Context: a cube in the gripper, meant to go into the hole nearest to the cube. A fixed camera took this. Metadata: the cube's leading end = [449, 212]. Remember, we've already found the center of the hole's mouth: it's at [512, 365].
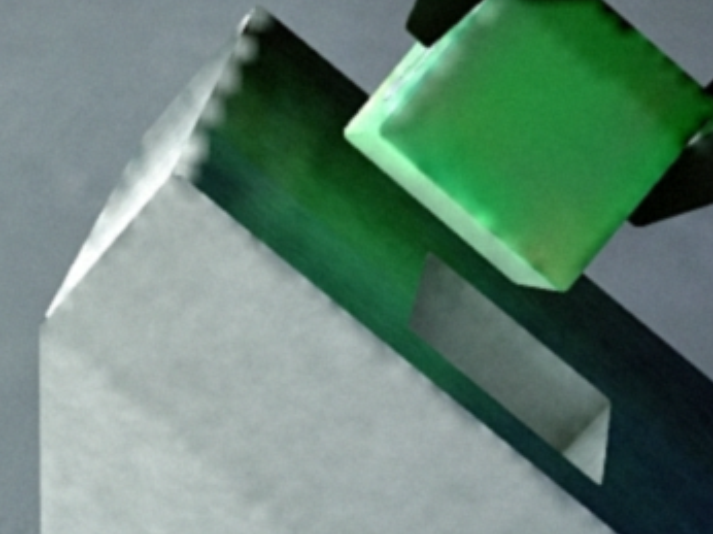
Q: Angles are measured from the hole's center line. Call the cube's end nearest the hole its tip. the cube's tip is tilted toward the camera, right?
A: yes
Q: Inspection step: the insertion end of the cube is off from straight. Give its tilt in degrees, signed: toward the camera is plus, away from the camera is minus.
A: 21°
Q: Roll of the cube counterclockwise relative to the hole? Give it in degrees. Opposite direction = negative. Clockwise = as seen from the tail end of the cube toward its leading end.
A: 0
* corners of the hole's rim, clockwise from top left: [427, 249], [611, 401], [601, 487], [406, 326]
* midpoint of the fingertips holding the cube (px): [510, 105]
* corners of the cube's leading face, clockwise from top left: [339, 133], [375, 132], [565, 295], [517, 286]
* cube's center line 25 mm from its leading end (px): [592, 40]
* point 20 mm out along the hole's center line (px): [629, 237]
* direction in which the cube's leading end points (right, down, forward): [-0.64, 0.77, -0.07]
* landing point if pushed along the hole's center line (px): [396, 271]
